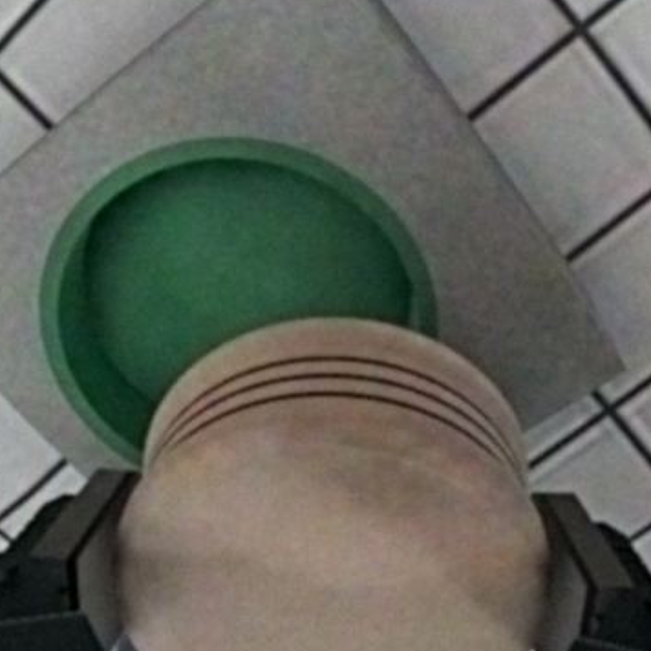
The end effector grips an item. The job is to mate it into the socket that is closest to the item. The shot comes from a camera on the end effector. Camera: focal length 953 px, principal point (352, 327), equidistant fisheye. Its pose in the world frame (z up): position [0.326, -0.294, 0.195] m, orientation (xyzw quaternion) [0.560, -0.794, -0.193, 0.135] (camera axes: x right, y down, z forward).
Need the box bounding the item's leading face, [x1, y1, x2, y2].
[145, 316, 527, 617]
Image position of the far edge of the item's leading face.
(313, 615)
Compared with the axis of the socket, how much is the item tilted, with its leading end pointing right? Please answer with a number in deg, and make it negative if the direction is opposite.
0
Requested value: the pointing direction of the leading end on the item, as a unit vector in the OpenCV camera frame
[0.01, -0.49, 0.87]
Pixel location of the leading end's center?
(335, 485)
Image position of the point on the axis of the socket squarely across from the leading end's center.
(218, 400)
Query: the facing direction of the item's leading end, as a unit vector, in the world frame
[0.03, -0.02, -1.00]
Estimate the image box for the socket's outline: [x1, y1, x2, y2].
[57, 158, 417, 480]
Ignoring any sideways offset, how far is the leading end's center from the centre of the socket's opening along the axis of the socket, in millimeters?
23.0 mm
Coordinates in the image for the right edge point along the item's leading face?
(522, 505)
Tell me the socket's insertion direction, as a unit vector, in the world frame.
[0.00, 0.00, -1.00]
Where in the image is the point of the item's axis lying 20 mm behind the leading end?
(331, 566)
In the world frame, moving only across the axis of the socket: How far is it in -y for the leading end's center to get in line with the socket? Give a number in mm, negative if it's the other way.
-11.9
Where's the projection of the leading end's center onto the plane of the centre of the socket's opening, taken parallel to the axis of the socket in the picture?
(337, 412)
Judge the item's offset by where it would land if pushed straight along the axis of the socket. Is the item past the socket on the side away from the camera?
Yes
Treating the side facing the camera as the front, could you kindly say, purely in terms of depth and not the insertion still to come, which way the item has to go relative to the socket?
Toward the front
